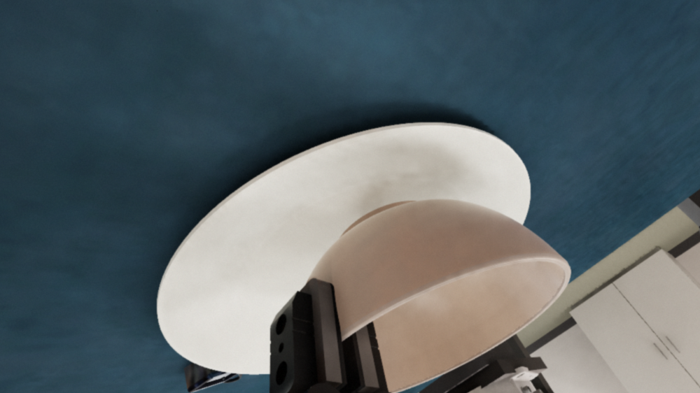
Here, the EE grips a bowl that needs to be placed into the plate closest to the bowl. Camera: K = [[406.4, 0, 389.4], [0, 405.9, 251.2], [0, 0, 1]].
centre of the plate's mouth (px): [367, 282]
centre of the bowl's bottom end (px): [387, 239]
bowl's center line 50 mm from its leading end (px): [431, 331]
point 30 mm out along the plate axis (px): [388, 328]
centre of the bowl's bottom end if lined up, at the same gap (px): [369, 288]
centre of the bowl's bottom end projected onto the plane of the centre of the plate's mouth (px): [384, 233]
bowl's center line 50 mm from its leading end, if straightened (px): [435, 329]
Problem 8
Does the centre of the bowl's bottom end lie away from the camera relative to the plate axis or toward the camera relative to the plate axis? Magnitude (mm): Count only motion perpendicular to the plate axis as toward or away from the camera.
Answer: toward, 37.5 mm
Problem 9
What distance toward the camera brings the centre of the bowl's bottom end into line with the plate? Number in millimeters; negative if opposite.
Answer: -37.5
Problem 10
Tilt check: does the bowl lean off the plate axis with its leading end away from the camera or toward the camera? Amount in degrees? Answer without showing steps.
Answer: toward, 1 degree
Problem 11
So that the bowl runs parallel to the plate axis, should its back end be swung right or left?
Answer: right
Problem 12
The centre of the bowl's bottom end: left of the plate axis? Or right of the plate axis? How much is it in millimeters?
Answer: right, 19.4 mm
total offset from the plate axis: 42.2 mm
